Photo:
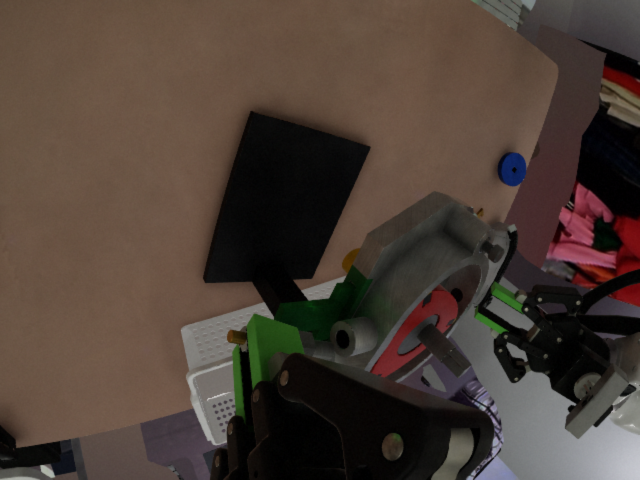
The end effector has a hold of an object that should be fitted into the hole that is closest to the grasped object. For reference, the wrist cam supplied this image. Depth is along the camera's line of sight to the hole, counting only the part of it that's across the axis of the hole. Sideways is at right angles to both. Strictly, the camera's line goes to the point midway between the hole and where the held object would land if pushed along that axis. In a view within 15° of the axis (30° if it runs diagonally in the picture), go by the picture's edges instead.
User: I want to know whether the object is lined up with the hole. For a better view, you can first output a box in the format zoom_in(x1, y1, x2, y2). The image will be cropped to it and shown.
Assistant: zoom_in(280, 310, 380, 410)
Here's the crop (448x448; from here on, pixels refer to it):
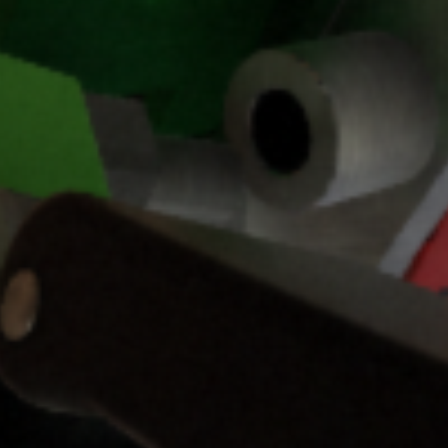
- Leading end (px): (219, 183)
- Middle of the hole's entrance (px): (278, 131)
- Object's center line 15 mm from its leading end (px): (119, 171)
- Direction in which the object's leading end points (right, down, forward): [0.77, 0.30, 0.57]
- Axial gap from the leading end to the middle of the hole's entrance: 4.3 mm
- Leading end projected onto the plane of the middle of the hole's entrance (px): (246, 177)
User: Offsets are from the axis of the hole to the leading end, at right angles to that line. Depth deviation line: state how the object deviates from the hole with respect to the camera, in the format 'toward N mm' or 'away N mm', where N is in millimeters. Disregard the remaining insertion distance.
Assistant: away 7.7 mm
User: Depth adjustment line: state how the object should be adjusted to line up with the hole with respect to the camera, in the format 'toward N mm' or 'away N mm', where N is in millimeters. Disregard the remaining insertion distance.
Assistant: toward 7.7 mm
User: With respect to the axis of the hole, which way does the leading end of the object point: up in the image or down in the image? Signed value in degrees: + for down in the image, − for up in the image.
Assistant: 15
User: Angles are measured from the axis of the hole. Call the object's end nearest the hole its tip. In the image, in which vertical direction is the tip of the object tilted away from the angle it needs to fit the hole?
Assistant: Down
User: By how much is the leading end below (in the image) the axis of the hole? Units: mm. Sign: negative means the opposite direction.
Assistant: 4.7
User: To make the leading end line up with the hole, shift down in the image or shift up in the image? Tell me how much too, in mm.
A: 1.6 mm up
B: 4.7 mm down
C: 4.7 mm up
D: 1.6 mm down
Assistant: C
